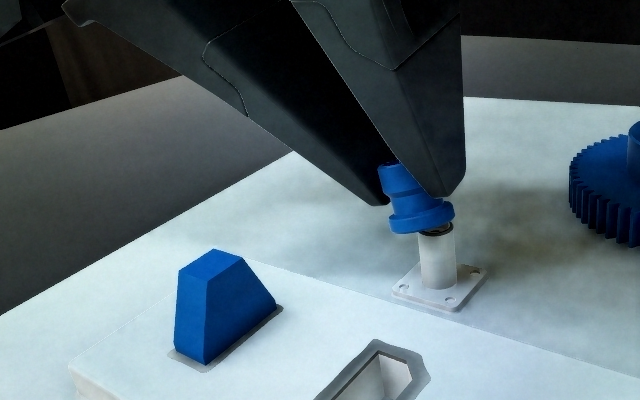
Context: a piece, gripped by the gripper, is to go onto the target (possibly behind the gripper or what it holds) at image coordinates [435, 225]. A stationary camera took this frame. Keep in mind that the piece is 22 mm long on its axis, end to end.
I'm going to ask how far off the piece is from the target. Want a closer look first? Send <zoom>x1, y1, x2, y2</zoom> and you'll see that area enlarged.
<zoom>370, 160, 490, 280</zoom>
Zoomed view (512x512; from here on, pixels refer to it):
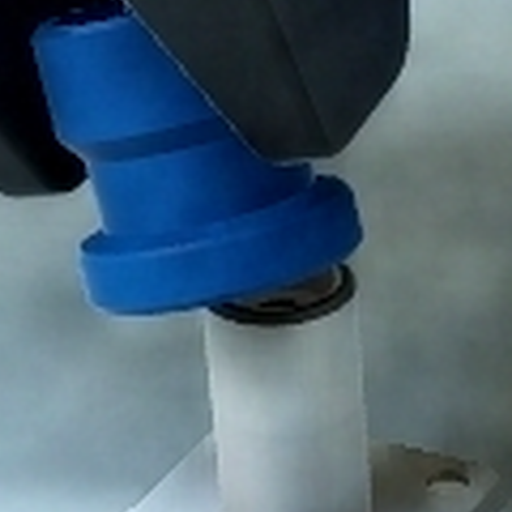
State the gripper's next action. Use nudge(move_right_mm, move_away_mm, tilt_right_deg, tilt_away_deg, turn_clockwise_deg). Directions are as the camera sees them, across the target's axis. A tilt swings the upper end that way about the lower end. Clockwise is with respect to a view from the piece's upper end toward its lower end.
nudge(2.6, 4.2, 9, -17, 0)
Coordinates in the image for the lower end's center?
(226,274)
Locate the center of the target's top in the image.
(277,279)
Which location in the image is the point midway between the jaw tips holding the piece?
(182,152)
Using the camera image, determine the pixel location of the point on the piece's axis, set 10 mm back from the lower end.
(179,92)
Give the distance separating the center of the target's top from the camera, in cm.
14.4 cm
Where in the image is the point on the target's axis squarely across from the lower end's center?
(273,234)
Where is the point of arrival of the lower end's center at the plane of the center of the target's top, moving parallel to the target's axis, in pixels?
(231,320)
